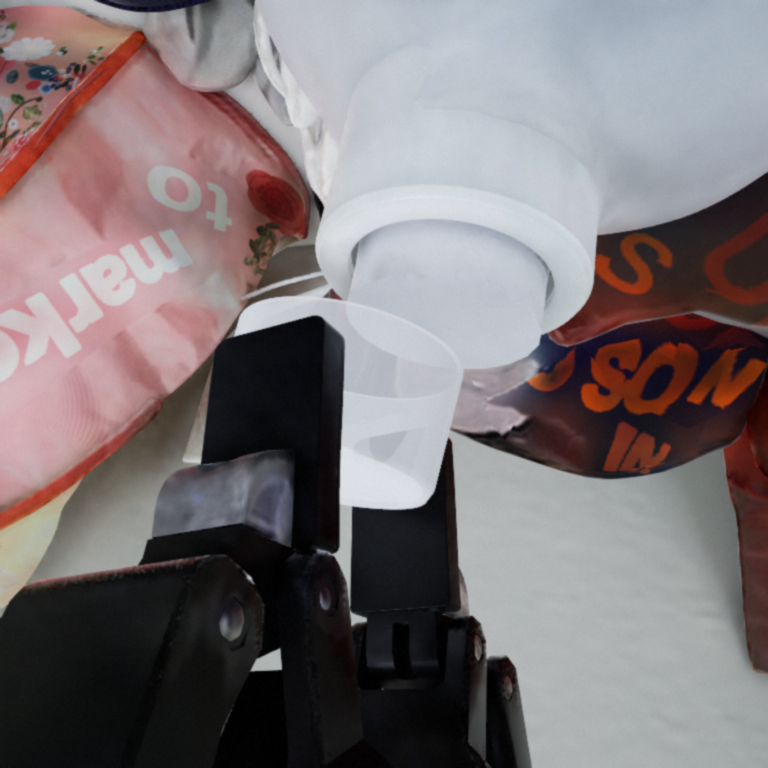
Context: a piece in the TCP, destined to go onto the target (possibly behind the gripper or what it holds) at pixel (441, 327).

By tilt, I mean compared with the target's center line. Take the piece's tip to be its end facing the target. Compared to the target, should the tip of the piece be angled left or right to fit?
Left.

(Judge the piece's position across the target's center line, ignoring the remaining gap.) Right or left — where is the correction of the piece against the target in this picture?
Right

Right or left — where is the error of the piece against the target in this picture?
Left

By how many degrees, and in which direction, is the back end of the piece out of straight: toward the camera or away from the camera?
1.6°, away from the camera

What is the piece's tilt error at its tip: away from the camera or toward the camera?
The tip is off by 1.6° toward the camera.
